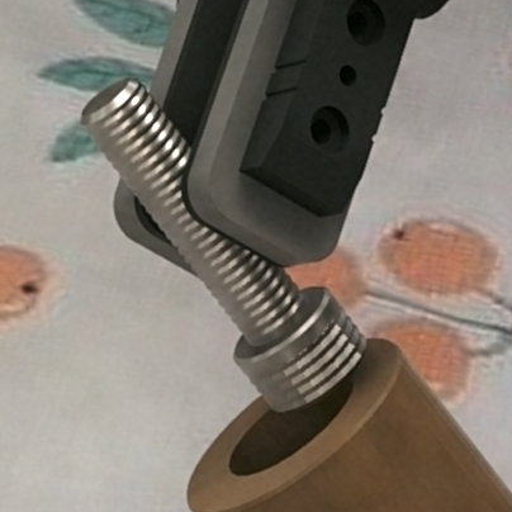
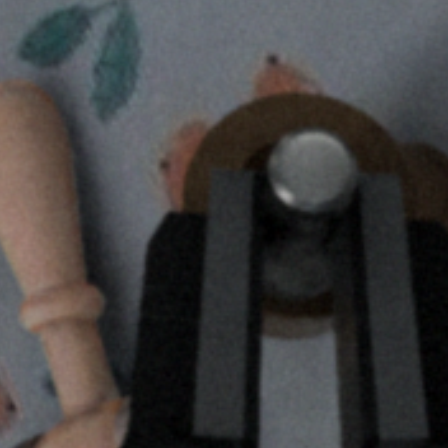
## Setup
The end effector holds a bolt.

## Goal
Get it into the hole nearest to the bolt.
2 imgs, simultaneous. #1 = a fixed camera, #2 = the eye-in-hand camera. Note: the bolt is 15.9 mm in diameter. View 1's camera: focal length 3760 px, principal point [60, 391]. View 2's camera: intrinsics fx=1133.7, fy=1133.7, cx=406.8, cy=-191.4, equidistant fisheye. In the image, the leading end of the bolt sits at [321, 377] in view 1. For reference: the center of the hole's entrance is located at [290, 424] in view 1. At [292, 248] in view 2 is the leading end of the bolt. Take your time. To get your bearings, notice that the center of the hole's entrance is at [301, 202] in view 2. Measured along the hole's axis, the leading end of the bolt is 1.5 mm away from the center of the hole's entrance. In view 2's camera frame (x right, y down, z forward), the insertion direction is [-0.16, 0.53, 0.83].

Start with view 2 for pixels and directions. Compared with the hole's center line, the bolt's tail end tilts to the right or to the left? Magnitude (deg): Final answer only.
1° left
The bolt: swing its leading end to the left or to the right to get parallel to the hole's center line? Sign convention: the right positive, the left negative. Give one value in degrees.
-1
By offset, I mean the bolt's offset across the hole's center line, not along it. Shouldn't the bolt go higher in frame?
Yes
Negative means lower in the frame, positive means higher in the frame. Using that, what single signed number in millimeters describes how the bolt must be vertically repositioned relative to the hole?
+7.6 mm
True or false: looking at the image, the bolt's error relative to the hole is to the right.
False
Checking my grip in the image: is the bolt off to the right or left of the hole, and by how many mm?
Left, 1.2 mm
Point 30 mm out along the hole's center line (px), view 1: [158, 256]
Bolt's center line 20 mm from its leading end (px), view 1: [235, 266]
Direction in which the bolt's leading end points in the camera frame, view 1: [0.59, 0.74, 0.30]
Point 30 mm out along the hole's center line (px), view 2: [318, 151]
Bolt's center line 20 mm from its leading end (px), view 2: [299, 222]
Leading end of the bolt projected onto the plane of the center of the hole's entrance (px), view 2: [291, 250]
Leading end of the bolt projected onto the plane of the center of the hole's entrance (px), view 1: [328, 386]
